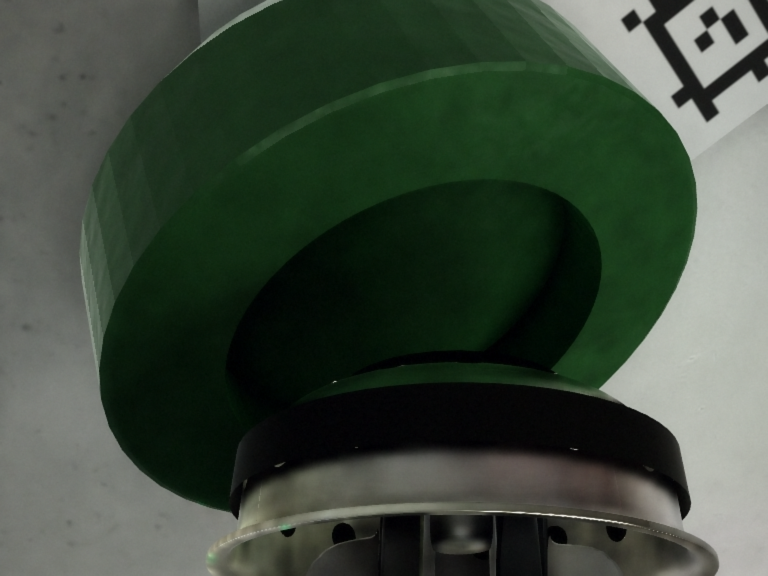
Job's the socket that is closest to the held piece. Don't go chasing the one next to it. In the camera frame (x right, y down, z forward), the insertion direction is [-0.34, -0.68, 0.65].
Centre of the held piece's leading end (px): (453, 400)
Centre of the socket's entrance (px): (422, 340)
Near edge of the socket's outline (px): (357, 212)
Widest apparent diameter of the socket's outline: 403 px
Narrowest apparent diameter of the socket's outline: 242 px
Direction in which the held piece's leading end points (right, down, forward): [0.02, -0.87, 0.50]
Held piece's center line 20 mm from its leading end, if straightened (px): (499, 491)
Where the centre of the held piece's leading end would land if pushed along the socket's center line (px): (422, 340)

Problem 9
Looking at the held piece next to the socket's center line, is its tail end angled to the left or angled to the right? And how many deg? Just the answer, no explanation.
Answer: 24° left

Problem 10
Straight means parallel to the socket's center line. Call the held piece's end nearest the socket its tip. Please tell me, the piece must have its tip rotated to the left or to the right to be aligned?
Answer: To the left.

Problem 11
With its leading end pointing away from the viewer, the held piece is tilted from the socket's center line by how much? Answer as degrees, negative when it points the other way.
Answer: -7

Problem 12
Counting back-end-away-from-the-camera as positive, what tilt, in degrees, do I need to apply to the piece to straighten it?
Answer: -7 degrees
